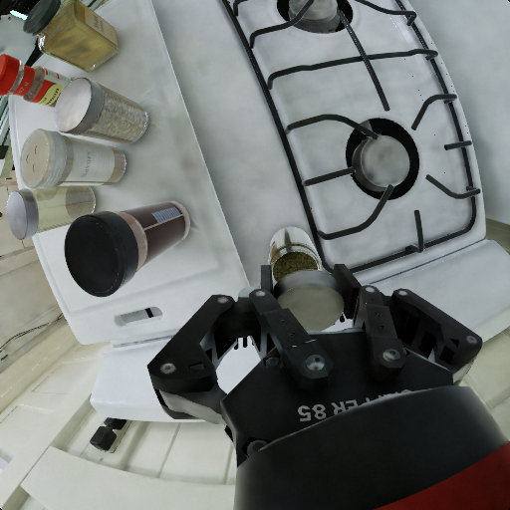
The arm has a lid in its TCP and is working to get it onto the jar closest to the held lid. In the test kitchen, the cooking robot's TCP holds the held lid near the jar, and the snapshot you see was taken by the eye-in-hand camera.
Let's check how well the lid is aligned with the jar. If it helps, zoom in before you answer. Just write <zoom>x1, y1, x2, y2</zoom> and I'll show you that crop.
<zoom>230, 190, 390, 350</zoom>
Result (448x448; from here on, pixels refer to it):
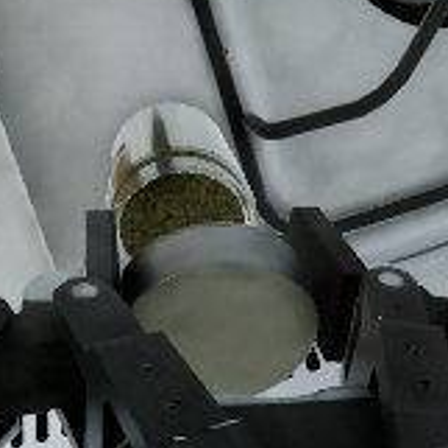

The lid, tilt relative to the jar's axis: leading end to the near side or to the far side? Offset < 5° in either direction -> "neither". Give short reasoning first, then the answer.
If it were straight, the lid would be seen about 27° from end-on
It's seen about 44° from end-on
Its tail end leans 44 - 27 = 17° to the far side, so its leading end points to the near side
Answer: Near side

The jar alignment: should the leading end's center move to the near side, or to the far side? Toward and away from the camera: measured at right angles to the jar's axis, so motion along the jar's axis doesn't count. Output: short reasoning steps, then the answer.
Leading end at (210, 300), jar at (183, 237)
Gap along the axis ≈ 32.7 mm
Pushed straight on, it lands at (200, 247)
Its miss has a component of 13.3 px to the far side
Scale that way ≈ 3.41 px/mm
Offset = 13.3 / 3.41 = 3.9 mm
Answer: Near side

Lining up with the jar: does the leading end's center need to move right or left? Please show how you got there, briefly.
Leading end at (210, 300), jar at (183, 237)
Gap along the axis ≈ 32.7 mm
Pushed straight on, it lands at (200, 247)
Its miss has a component of 14.2 px right
Scale that way ≈ 3.64 px/mm
Offset = 14.2 / 3.64 = 3.9 mm
Answer: Left
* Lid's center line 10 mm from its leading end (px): (216, 331)
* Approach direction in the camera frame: [0.10, -0.28, 0.95]
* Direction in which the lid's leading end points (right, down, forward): [0.03, -0.55, 0.84]
